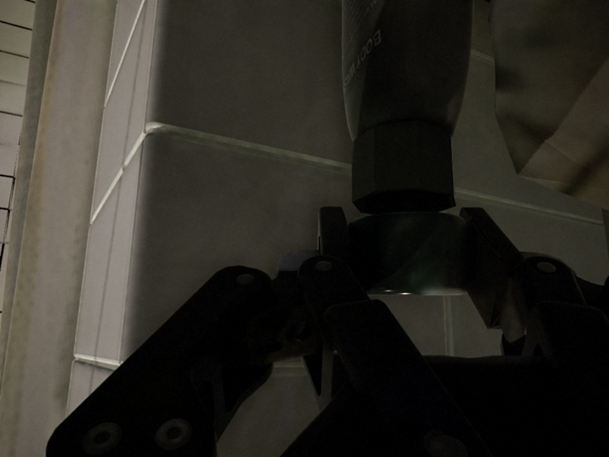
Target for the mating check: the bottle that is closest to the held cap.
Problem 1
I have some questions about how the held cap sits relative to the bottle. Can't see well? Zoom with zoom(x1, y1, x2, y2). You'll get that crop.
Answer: zoom(320, 150, 530, 360)
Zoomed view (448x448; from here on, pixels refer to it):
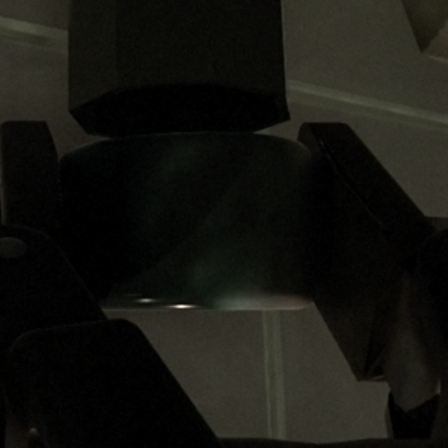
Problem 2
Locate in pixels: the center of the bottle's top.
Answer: (181, 116)
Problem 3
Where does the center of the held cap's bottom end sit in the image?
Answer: (181, 148)
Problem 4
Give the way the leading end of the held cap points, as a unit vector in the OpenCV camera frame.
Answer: [0.00, -0.99, 0.11]
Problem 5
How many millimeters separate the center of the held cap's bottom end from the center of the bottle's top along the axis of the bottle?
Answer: 3.2 mm
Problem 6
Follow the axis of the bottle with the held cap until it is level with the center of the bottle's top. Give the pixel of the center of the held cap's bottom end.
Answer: (181, 126)
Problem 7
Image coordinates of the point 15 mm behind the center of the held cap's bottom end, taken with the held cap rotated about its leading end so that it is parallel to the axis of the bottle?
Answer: (185, 250)
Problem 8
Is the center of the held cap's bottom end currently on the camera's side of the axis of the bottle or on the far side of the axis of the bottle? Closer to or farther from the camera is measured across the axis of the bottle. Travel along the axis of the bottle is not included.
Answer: Far side
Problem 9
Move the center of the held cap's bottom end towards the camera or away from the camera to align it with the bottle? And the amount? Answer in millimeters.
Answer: 5.5 mm towards
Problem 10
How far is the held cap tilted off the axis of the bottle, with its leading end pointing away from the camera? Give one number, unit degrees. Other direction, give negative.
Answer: -7.3
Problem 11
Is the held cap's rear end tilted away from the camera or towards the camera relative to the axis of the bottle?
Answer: Away
